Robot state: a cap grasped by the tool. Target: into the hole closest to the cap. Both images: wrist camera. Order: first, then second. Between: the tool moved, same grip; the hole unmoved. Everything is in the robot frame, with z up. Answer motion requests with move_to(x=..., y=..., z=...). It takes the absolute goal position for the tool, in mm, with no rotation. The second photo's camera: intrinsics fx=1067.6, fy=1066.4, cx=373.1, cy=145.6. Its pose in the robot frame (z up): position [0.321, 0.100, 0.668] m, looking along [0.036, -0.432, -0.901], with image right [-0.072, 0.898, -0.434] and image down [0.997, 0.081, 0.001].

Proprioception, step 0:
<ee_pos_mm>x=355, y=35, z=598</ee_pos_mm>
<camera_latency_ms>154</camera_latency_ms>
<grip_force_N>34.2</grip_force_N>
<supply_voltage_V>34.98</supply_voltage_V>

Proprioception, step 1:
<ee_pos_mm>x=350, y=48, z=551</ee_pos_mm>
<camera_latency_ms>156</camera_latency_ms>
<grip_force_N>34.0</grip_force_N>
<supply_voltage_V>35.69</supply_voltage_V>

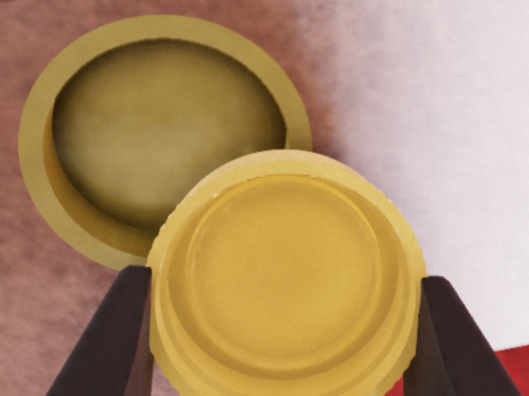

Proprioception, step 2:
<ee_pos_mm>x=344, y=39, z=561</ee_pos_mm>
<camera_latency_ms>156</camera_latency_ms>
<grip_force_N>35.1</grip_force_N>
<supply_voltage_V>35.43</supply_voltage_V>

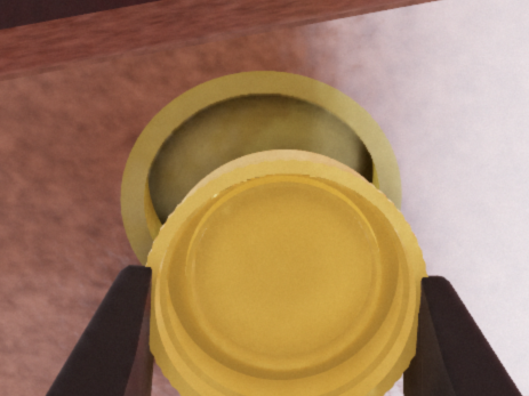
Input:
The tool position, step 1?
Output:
x=350, y=48, z=551

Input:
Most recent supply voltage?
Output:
35.43 V

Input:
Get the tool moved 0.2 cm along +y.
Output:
move_to(x=344, y=41, z=561)

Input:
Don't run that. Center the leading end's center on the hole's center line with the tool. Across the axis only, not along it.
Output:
move_to(x=344, y=37, z=562)
